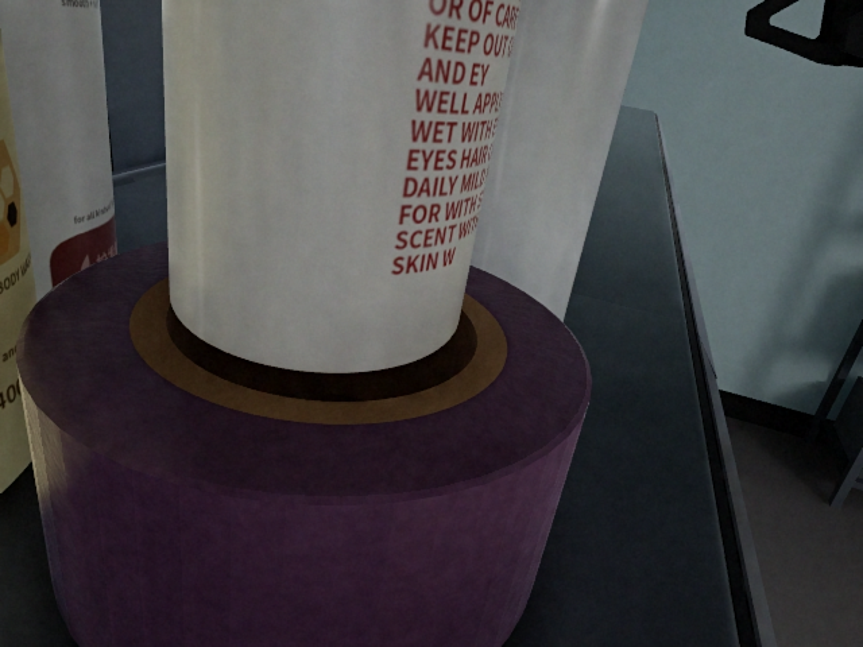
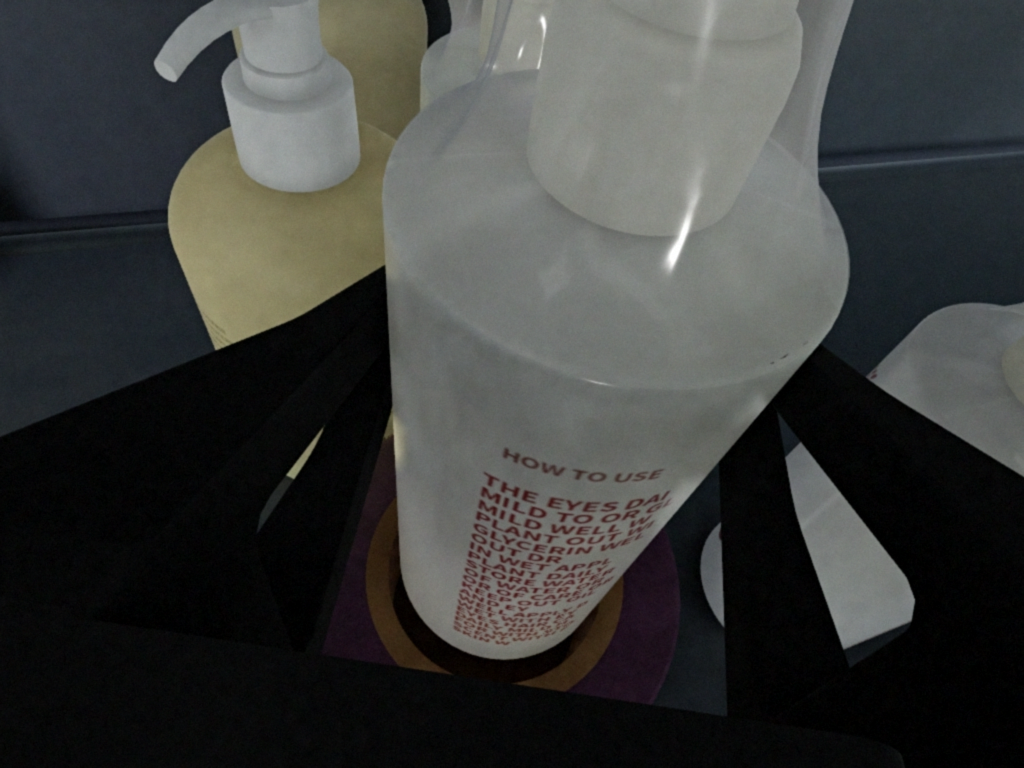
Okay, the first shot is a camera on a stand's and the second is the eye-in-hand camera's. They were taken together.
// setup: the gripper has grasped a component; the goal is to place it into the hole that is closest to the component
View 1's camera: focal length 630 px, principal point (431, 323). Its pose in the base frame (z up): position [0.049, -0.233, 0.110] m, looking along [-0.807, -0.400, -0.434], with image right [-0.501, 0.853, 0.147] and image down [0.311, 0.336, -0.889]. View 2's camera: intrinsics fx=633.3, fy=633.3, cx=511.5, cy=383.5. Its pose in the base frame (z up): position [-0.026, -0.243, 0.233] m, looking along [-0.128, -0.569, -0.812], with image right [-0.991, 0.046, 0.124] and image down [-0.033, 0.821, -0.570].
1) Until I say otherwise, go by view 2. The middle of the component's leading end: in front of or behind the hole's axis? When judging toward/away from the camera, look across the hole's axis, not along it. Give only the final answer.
Behind
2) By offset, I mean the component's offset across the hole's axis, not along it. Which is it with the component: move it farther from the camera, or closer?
Move it closer to the camera, 3.7 mm.
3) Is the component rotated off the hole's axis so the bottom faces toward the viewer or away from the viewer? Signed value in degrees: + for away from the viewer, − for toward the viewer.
0
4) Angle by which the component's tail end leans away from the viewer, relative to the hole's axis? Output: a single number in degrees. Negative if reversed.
0
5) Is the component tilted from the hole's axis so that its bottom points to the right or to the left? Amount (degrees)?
0 degrees
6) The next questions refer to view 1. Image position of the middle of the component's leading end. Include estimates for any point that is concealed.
(320, 304)
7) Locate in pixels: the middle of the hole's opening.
(329, 317)
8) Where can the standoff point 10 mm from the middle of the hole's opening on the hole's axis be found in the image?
(332, 272)
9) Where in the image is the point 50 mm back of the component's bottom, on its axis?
(342, 50)
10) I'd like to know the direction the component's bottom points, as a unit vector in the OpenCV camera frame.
[-0.16, 0.89, 0.43]
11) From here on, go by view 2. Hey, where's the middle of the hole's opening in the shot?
(497, 567)
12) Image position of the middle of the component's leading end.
(501, 554)
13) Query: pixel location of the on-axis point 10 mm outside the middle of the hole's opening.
(501, 555)
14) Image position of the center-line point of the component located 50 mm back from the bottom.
(526, 479)
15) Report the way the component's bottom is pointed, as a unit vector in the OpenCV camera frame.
[-0.13, 0.56, 0.82]
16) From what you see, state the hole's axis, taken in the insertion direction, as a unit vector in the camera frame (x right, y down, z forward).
[-0.12, 0.57, 0.81]
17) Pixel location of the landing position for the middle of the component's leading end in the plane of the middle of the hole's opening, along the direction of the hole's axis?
(501, 555)
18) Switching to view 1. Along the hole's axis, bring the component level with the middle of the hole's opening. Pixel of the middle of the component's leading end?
(319, 309)
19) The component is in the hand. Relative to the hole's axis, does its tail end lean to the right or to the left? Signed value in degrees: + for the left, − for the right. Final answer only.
-1
